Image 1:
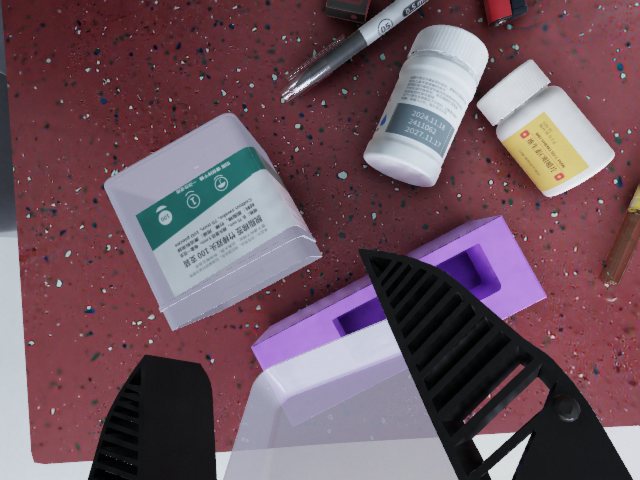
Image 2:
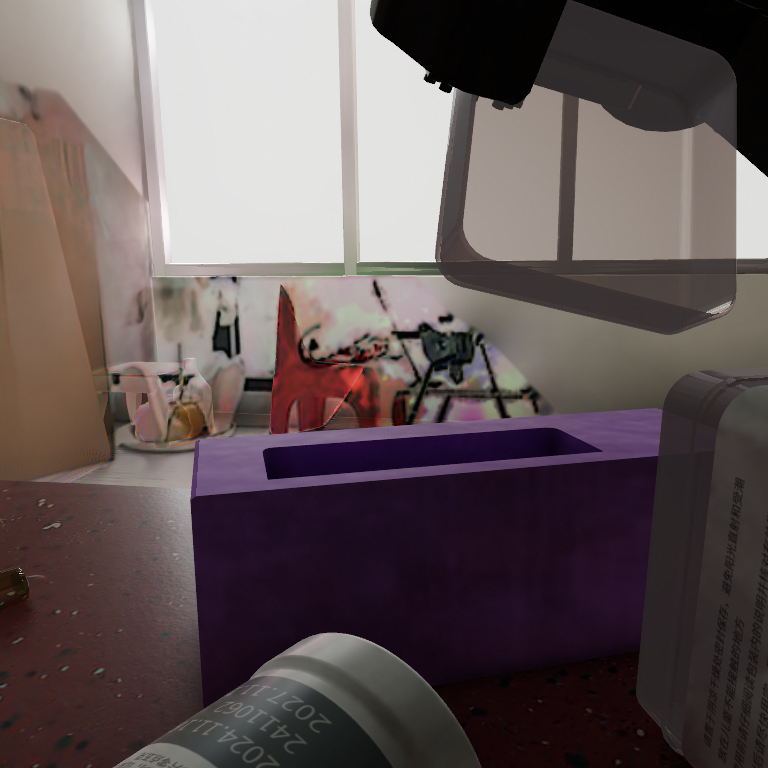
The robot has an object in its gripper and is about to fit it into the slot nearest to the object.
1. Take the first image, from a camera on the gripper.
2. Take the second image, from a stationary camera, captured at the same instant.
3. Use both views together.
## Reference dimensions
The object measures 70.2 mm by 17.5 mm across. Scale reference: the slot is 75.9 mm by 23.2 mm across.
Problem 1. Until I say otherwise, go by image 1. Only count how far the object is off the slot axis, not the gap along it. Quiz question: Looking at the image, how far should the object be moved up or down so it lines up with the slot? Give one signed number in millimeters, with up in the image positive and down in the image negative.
+15 mm
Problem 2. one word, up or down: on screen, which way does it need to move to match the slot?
up
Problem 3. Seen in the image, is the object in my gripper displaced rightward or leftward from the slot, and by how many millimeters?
Leftward, 33 mm
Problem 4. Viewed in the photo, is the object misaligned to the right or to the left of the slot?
Left
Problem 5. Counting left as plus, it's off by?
33 mm
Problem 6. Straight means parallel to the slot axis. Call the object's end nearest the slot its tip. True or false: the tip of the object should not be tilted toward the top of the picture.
True
